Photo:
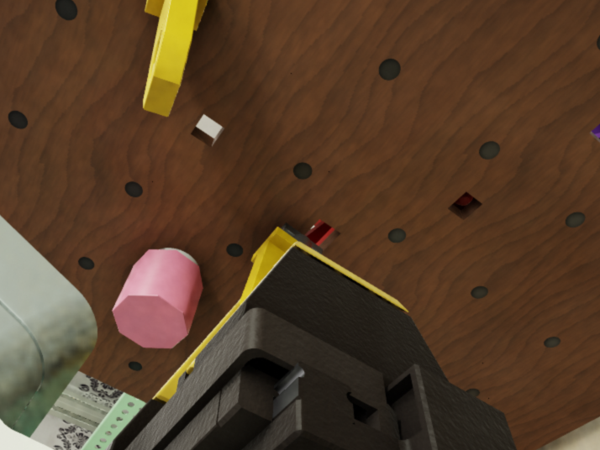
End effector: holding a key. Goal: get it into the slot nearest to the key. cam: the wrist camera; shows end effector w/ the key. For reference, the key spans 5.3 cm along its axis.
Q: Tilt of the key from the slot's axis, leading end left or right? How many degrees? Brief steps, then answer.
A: Leading end at (301,239)
10 mm back along its center line: (297,254)
If it were straight, that would be at (299,257)
The difference has a component of 2.8 px left
At about 3.05 px/mm, that's 2.8 / 3.05 = 0.9 mm
Its tail end leans asin(0.9 / 10) = 5° that way, so its leading end points right
Answer: right, 5 degrees
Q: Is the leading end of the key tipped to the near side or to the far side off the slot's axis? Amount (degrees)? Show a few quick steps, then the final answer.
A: If it were straight, the key would be seen about 36° from end-on
It's seen about 31° from end-on
Its tail end leans 36 - 31 = 5° to the near side, so its leading end points to the far side
Answer: far side, 5 degrees
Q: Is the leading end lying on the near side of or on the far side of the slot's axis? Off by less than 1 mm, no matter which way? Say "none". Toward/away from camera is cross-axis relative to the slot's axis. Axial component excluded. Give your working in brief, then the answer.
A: Leading end at (301,239), slot at (314,242)
Gap along the axis ≈ 2.2 mm
Pushed straight in, it lands at (301,235)
Its miss has a component of 6.4 px to the near side
Scale that way ≈ 2.36 px/mm
Offset = 6.4 / 2.36 = 2.7 mm
Answer: near side
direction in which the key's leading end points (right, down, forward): [0.16, -0.57, 0.80]
